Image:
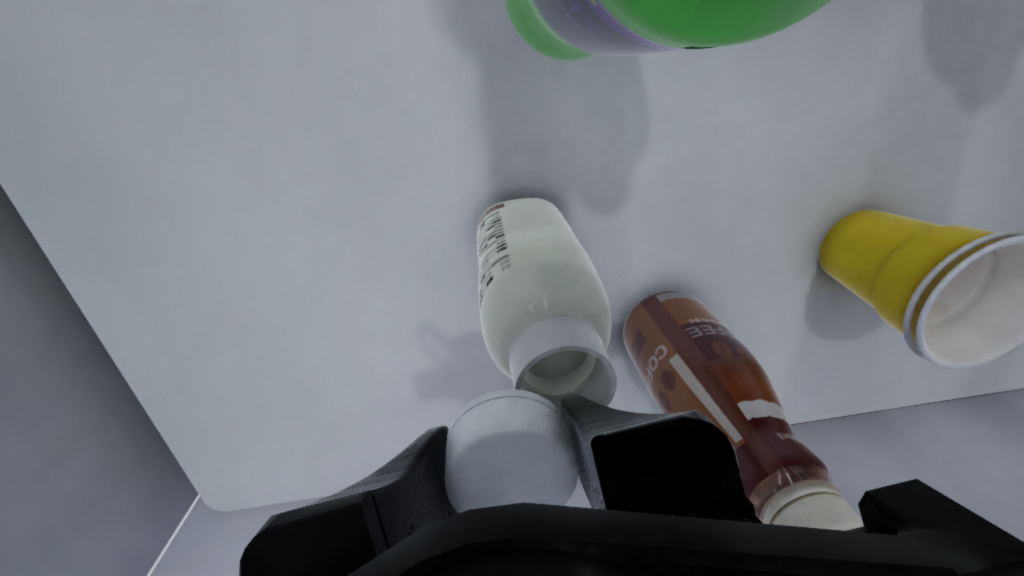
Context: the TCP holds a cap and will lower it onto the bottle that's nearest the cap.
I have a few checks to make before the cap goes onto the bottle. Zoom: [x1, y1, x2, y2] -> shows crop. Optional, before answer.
[330, 120, 680, 470]
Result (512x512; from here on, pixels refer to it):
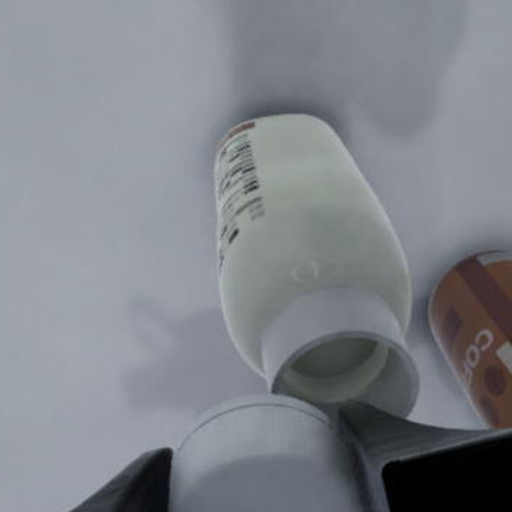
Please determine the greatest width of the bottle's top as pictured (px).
152 px
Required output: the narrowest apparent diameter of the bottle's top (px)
118 px
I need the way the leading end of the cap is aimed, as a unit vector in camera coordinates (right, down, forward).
[-0.07, -0.35, 0.93]
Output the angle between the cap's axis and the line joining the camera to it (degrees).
40 degrees
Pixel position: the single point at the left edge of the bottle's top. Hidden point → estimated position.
[270, 408]
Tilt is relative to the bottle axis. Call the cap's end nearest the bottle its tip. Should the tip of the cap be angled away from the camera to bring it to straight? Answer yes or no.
no
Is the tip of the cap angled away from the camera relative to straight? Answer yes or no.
yes
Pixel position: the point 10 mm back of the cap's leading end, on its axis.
[263, 503]
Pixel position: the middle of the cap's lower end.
[260, 470]
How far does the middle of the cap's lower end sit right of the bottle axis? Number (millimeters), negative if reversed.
-21.5
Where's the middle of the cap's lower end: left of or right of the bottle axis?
Left
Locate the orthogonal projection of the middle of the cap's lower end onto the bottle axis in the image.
[351, 415]
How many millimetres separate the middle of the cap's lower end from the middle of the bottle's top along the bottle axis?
7.0 mm
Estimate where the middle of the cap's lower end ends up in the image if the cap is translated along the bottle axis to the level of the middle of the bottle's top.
[258, 447]
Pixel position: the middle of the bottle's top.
[345, 393]
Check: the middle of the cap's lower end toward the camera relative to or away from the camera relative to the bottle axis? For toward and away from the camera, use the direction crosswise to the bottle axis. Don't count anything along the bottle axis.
Away
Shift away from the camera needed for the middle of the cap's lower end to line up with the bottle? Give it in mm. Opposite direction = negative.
-10.4
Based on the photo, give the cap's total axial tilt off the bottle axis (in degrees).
6 degrees
